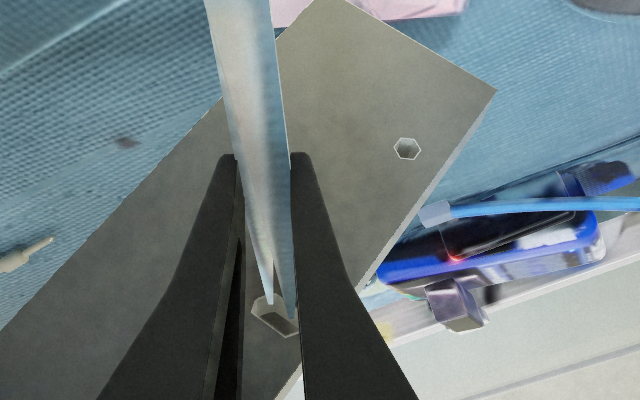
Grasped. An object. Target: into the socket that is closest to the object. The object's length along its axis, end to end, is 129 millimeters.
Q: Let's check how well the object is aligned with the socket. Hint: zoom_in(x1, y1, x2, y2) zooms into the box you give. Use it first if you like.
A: zoom_in(220, 250, 330, 360)
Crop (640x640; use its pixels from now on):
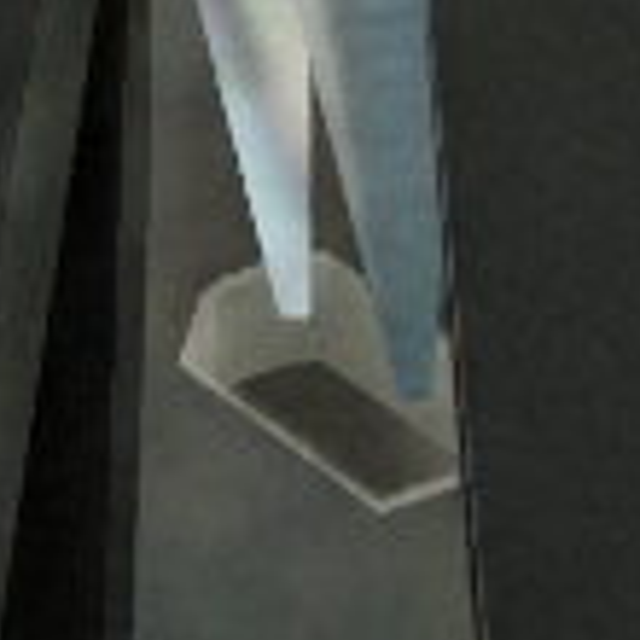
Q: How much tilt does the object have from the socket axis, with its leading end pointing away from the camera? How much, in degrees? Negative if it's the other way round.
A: -1
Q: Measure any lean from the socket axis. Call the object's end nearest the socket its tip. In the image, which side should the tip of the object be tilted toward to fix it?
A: Left
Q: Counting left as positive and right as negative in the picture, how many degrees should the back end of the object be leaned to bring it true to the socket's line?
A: -4°
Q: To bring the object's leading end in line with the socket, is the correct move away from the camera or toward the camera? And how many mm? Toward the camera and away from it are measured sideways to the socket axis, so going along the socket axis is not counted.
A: 0 mm
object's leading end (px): (356, 349)
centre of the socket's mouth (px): (353, 380)
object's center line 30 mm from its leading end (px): (323, 115)
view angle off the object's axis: 19°
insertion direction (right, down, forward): [-0.07, 0.44, 0.89]
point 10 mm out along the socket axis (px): (359, 317)
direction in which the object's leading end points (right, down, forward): [0.00, 0.46, 0.89]
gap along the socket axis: 5 mm
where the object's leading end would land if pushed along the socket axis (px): (353, 383)
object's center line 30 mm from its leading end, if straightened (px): (375, 128)
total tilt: 4°
